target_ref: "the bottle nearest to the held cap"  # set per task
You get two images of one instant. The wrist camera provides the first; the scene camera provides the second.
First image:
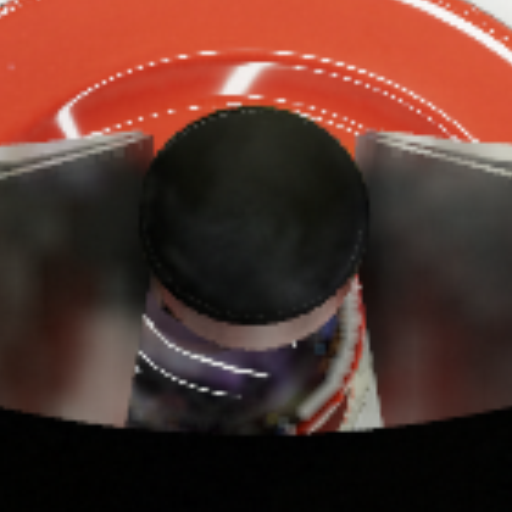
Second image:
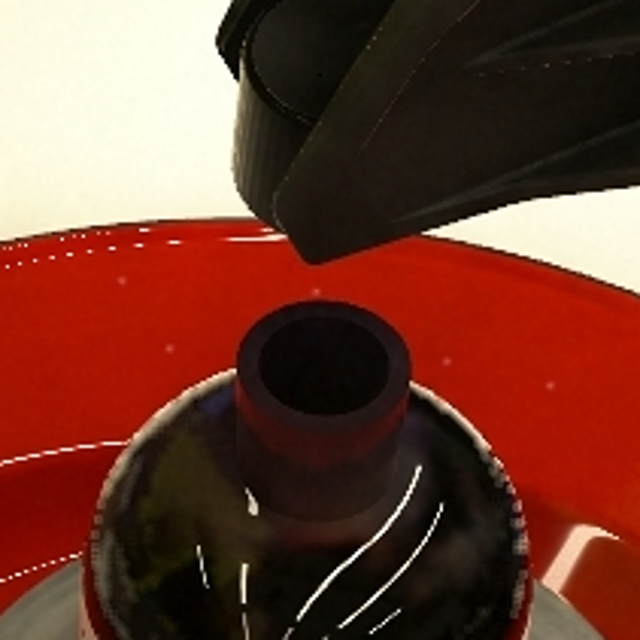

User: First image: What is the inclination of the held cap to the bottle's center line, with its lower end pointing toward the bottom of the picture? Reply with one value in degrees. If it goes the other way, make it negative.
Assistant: -0.9

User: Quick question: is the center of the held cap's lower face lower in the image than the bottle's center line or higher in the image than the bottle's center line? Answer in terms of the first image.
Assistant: Lower

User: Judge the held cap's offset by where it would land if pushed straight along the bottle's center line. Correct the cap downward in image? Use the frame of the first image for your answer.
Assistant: No

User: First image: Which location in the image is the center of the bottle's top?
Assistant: (201, 274)

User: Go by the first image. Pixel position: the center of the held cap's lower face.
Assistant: (254, 250)

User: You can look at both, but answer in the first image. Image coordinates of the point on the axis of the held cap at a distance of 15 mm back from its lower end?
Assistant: (254, 220)

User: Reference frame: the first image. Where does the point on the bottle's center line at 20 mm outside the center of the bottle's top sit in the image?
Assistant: (194, 241)

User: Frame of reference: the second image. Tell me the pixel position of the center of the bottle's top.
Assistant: (324, 365)

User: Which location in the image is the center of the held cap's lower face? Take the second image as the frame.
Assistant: (339, 171)

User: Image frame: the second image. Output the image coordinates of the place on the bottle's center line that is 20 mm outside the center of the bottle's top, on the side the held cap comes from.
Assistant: (331, 256)

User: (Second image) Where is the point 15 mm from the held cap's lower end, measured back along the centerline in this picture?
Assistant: (346, 84)

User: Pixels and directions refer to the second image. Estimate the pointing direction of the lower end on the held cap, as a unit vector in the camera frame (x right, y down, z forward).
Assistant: [-0.09, 0.71, 0.70]

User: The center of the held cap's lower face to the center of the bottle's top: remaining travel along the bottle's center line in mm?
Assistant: 26 mm

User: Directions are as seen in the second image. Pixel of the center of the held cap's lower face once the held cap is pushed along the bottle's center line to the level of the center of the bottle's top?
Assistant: (329, 314)

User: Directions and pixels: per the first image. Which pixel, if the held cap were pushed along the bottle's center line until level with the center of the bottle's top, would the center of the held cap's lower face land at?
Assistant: (254, 291)

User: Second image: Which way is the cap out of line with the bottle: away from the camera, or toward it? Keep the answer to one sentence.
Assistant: It is out of line away from the camera.

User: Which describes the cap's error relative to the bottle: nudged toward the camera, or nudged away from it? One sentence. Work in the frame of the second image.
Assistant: It's nudged away from the camera.
